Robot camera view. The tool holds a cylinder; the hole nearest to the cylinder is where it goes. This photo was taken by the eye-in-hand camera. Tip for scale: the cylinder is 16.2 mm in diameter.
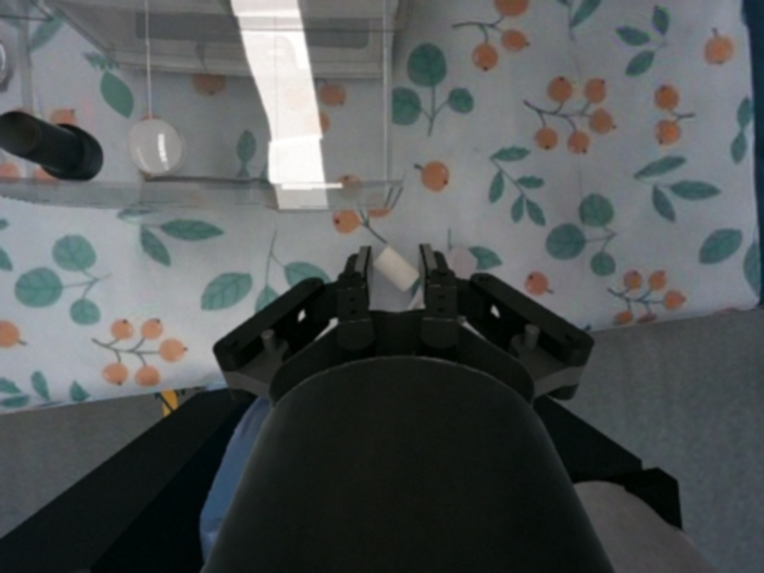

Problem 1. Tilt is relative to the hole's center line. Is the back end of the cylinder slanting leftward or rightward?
It slants leftward.
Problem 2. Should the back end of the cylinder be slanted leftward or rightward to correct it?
It should be slanted rightward.
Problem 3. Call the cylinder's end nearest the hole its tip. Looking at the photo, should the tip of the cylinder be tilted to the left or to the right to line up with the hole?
To the left.
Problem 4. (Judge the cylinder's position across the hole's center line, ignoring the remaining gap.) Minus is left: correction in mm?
-4.0 mm
